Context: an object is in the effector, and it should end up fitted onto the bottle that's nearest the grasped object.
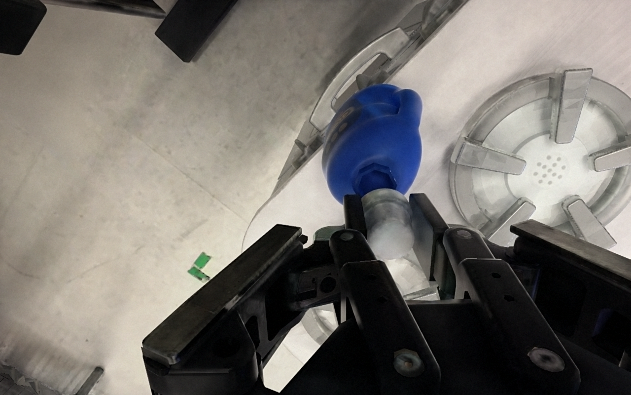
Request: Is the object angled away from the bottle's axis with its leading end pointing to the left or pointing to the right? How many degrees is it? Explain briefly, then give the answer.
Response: Leading end at [382, 211]
20 mm back along its center line: [389, 236]
If it were straight, that would be at [386, 232]
The difference has a component of 2.4 px to the right
At about 2.5 px/mm, that's 2.4 / 2.5 = 1.0 mm
Its tail end leans asin(1.0 / 20) = 3° that way, so its leading end points to the left
Answer: 3° left
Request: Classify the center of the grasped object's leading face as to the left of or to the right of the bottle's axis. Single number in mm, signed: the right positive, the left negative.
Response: 0.6
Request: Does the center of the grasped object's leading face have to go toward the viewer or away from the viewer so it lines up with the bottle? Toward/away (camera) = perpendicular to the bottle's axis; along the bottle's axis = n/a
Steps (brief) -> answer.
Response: Leading end at [382, 211], bottle at [375, 187]
Gap along the axis ≈ 10.3 mm
Pushed straight on, it lands at [380, 202]
Its miss has a component of 16.4 px away from the viewer
Scale that way ≈ 1.95 px/mm
Offset = 16.4 / 1.95 = 8.4 mm
Answer: toward
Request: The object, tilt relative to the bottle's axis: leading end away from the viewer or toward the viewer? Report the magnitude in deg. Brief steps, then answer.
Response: If it were straight, the object would be seen about 25° from end-on
It's seen about 31° from end-on
Its tail end leans 31 - 25 = 6° away from the viewer, so its leading end points toward the viewer
Answer: 6° toward
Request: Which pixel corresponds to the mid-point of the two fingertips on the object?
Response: [383, 213]
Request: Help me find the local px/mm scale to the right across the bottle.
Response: 2.2
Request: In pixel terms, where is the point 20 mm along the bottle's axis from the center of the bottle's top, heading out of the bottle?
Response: [379, 204]
